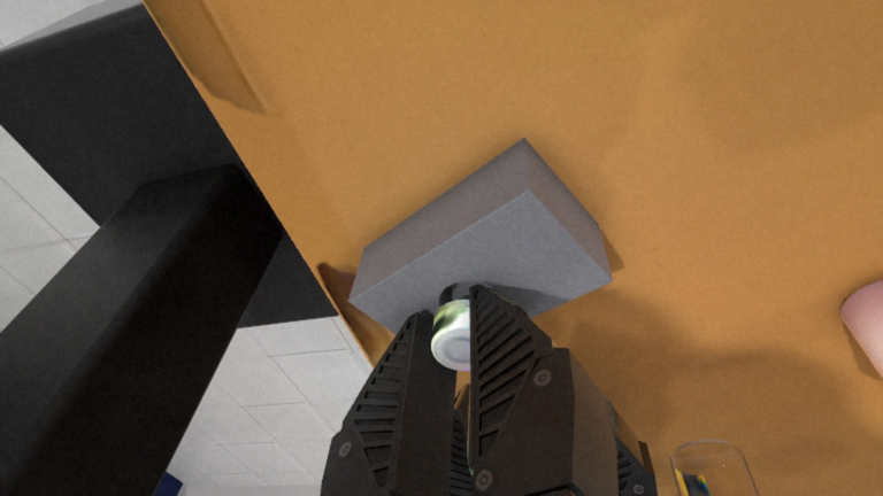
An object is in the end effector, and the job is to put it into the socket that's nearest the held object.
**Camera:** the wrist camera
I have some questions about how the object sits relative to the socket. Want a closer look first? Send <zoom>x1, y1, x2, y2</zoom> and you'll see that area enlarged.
<zoom>400, 260, 530, 390</zoom>
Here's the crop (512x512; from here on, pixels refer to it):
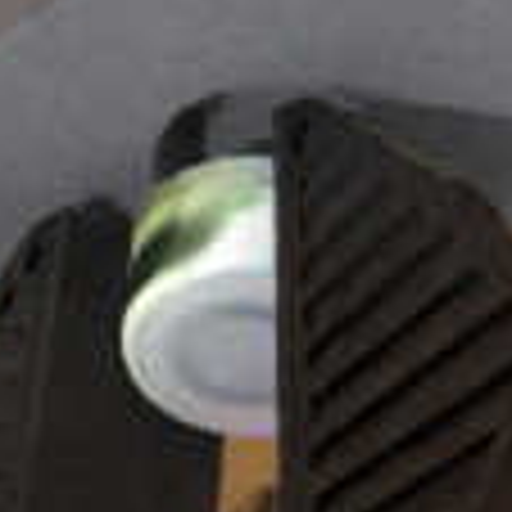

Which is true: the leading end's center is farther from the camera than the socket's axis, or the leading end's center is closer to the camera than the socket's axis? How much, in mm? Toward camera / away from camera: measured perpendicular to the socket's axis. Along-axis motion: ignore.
6.4 mm farther

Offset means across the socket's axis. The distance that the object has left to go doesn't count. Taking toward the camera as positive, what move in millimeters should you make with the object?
6.4 mm

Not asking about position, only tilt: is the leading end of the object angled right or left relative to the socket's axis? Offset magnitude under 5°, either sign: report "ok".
ok

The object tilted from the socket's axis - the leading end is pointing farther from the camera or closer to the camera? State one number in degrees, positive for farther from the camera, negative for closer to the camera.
6
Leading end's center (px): (256, 237)
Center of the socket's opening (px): (280, 171)
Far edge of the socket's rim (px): (275, 251)
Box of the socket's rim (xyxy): [152, 83, 409, 251]
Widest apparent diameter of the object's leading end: 244 px
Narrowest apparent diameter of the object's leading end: 172 px
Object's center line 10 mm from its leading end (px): (253, 315)
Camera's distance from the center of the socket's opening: 17.6 cm
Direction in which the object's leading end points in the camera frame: [0.07, -0.59, 0.80]
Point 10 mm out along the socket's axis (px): (276, 255)
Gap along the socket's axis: 2.9 mm
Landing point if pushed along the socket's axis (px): (257, 213)
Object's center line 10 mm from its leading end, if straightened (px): (251, 323)
